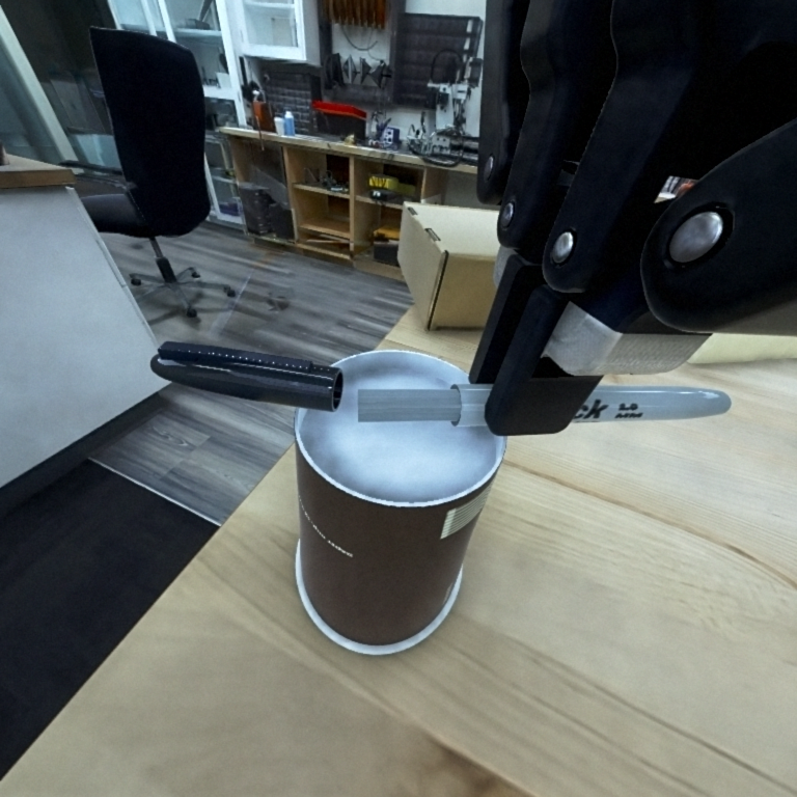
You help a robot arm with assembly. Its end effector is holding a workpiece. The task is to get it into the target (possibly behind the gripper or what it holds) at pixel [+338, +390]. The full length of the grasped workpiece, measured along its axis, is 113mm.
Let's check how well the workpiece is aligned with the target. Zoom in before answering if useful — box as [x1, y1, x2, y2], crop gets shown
[270, 320, 470, 520]
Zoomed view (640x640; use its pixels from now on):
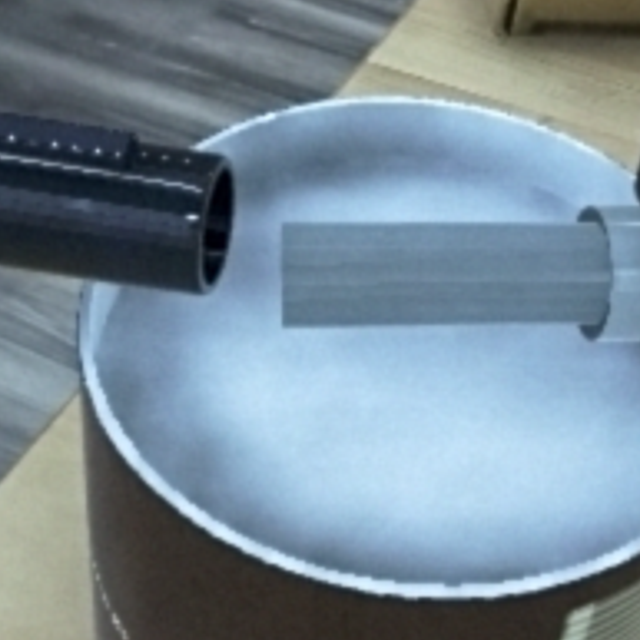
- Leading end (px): [282, 276]
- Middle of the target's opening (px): [218, 226]
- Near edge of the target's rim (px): [203, 222]
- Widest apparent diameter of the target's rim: 120 px
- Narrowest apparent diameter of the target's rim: 27 px
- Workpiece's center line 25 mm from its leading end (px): [570, 273]
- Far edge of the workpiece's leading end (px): [283, 276]
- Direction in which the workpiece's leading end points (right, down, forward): [-0.99, 0.01, -0.12]
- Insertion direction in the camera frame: [-0.99, -0.15, 0.01]
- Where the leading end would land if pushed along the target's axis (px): [208, 265]
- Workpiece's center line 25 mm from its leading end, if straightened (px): [577, 319]

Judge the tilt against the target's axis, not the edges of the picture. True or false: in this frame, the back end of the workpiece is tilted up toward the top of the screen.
True

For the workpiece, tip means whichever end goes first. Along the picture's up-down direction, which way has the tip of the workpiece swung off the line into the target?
Downward

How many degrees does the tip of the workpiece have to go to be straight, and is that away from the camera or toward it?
8°, away from the camera

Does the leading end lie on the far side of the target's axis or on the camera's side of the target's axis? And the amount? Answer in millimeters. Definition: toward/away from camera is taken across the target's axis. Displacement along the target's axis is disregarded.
Camera's side, 1.6 mm
